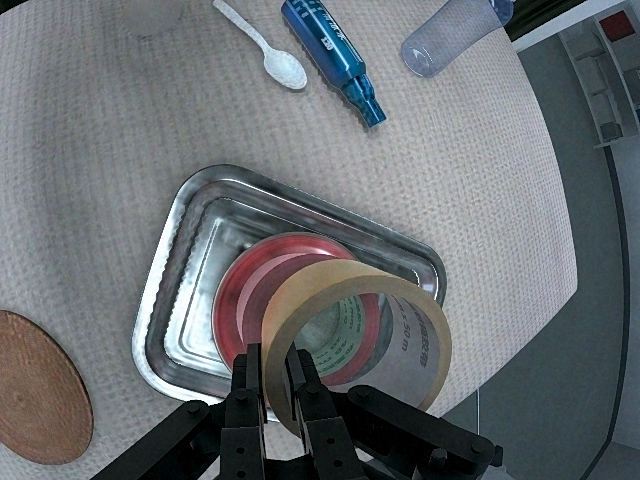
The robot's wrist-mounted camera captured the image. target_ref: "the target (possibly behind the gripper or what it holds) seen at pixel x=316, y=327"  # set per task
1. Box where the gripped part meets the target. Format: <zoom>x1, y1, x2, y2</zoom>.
<zoom>160, 170, 470, 480</zoom>
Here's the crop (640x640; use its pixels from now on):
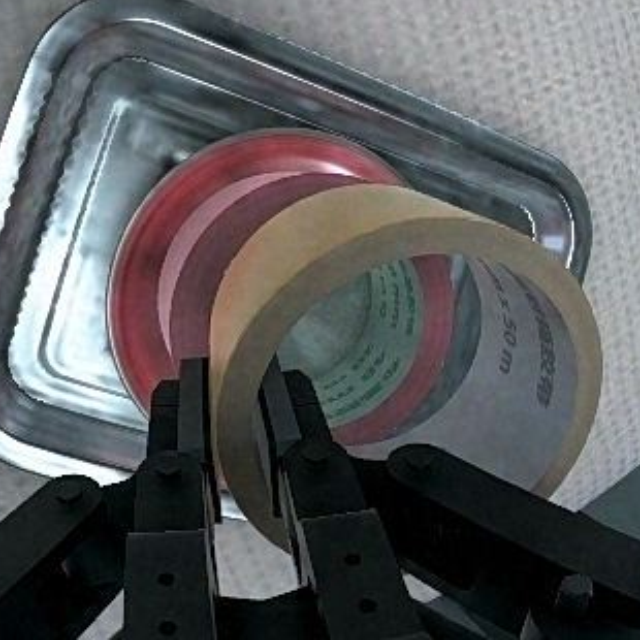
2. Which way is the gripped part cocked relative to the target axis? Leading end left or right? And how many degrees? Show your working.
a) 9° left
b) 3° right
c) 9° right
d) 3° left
Leading end at (364, 335)
50 mm back along its center line: (418, 408)
If it were straight, that would be at (449, 383)
The difference has a component of 29.0 px left
At about 3.91 px/mm, that's 29.0 / 3.91 = 7.4 mm
Its rear end leans asin(7.4 / 50) = 9° that way, so its leading end points right
=> c
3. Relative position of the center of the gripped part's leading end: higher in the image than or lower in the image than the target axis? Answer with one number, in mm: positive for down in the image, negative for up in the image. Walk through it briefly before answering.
Leading end at (364, 335), target at (323, 324)
Gap along the axis ≈ 25.7 mm
Pushed straight on, it lands at (334, 318)
Its miss has a component of 5.5 px up in the image
Scale that way ≈ 2.89 px/mm
Offset = 5.5 / 2.89 = 1.9 mm
=> -1.9
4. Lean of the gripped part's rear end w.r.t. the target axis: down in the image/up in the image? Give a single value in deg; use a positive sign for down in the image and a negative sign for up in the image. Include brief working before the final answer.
Leading end at (364, 335)
50 mm back along its center line: (418, 408)
If it were straight, that would be at (449, 383)
The difference has a component of 21.3 px down in the image
At about 4.05 px/mm, that's 21.3 / 4.05 = 5.3 mm
Its rear end leans asin(5.3 / 50) = 6° that way, so its leading end points up in the image
=> 6
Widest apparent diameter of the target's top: 298 px
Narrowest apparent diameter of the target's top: 276 px
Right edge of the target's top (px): (455, 311)
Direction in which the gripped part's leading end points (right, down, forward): [-0.19, -0.06, 0.98]
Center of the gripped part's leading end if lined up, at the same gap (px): (351, 343)
